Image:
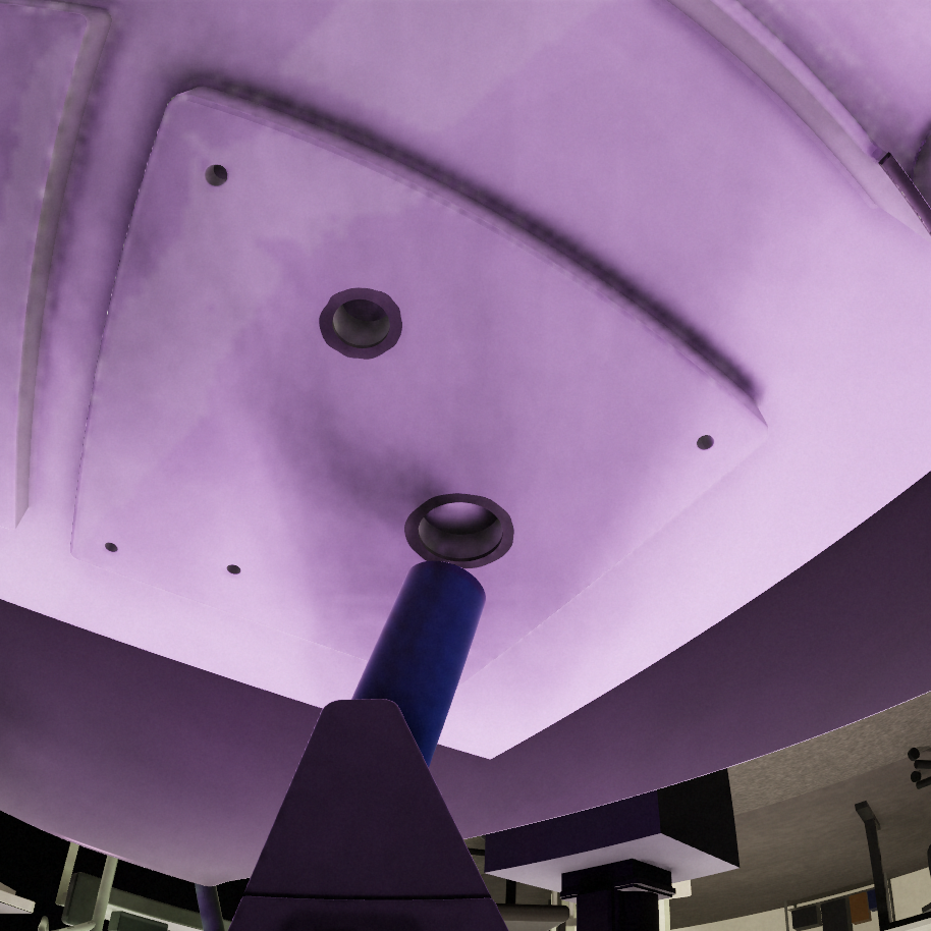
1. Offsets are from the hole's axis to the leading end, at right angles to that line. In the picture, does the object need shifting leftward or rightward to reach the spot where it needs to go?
It needs shifting rightward.

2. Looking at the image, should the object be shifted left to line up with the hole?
No

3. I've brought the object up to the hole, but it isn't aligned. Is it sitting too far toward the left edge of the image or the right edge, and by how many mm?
The left edge, 2.7 mm

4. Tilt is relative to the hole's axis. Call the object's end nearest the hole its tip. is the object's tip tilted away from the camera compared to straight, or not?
yes

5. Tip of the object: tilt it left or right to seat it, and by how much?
Left by 15°

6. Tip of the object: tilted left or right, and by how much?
Right by 15°

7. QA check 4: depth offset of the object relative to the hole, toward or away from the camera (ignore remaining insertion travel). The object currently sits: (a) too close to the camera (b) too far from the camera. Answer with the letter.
b

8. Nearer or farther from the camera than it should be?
farther
